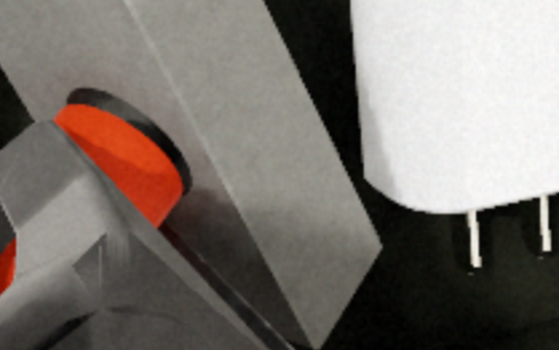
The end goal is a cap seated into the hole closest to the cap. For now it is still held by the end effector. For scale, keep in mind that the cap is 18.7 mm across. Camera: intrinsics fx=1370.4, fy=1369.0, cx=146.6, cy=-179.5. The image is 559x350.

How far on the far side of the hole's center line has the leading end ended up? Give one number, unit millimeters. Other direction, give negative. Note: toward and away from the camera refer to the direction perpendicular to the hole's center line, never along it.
2.7
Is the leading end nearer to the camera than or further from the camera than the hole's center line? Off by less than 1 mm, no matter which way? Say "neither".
further
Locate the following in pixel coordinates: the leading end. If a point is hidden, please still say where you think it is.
[119, 154]
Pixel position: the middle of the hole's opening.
[127, 143]
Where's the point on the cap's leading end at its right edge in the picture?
[179, 199]
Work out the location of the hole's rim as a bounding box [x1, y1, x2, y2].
[66, 87, 192, 197]
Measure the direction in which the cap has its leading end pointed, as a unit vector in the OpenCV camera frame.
[0.52, -0.64, 0.57]
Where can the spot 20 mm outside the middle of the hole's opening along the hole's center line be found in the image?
[29, 266]
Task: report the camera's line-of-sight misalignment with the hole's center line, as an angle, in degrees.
66 degrees
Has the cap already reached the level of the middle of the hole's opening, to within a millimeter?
yes
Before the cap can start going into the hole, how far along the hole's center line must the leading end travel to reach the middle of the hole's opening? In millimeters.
0.7 mm
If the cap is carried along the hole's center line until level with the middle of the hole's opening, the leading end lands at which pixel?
[122, 150]
